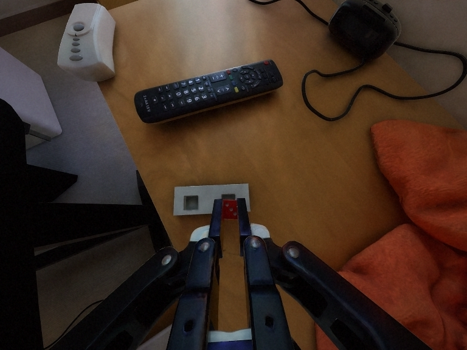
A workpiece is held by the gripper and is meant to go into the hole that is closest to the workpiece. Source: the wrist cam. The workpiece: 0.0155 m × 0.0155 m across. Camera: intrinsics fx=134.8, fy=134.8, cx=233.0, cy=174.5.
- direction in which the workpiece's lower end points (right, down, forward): [0.02, 0.36, 0.93]
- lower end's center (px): (231, 211)
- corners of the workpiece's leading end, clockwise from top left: (224, 202), (240, 203), (239, 220), (222, 219)
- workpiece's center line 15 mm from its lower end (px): (231, 209)
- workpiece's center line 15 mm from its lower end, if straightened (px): (231, 211)
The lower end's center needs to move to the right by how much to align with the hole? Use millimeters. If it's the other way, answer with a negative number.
-3
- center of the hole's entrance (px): (228, 200)
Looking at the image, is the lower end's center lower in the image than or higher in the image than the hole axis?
lower
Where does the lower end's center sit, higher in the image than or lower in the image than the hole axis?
lower
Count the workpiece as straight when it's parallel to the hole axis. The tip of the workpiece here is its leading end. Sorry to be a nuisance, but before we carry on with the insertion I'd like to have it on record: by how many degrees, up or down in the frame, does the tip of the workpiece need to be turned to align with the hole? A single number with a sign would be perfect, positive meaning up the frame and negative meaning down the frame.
+8.6°
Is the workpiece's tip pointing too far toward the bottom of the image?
Yes
